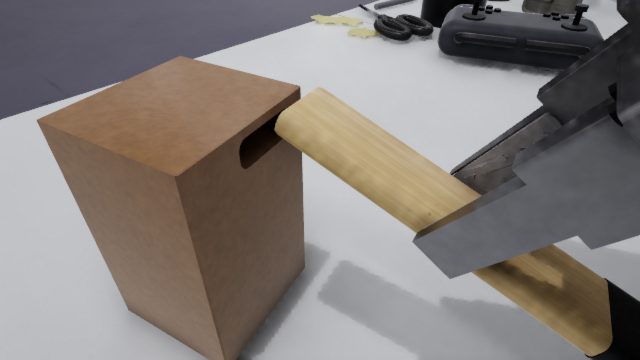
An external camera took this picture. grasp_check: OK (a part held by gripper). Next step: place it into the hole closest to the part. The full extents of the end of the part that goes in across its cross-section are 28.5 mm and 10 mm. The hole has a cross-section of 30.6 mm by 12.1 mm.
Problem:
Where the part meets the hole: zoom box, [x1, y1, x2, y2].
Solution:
[180, 0, 540, 360]
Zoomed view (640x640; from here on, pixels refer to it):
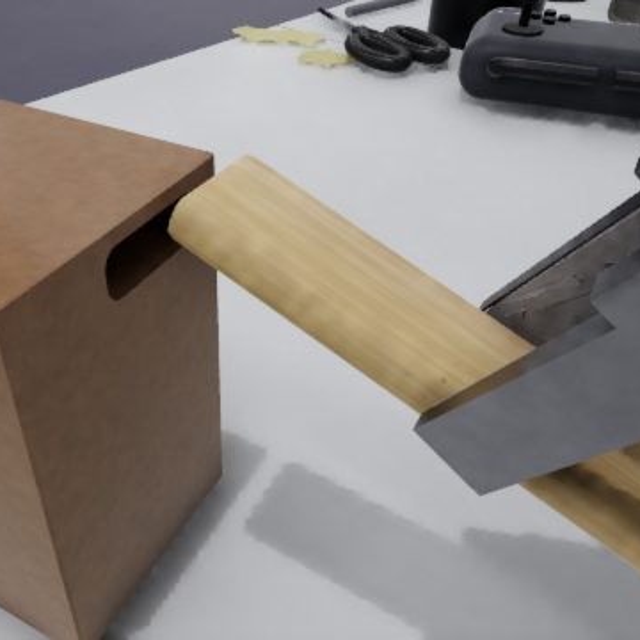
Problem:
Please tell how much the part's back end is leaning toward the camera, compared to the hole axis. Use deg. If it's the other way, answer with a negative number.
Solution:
-12
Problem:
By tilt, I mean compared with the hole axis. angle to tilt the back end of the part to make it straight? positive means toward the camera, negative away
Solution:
+12°
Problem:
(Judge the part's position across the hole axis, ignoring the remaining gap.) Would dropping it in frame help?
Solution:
Yes
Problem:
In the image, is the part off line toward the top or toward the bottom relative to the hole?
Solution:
Toward the top
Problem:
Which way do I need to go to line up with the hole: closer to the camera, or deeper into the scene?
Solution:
Closer to the camera.
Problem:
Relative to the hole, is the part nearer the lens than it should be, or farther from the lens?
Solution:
Farther
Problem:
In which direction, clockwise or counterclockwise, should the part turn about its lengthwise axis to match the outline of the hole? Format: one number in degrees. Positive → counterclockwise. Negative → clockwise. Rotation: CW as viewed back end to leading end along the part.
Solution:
+2
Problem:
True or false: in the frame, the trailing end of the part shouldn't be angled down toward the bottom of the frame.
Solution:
True
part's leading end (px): [207, 190]
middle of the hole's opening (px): [153, 244]
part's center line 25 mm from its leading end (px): [310, 262]
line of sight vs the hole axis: 59 deg
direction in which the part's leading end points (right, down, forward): [-0.80, -0.58, 0.14]
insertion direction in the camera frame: [-0.87, -0.30, 0.38]
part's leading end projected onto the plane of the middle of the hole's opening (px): [176, 181]
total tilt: 21 deg
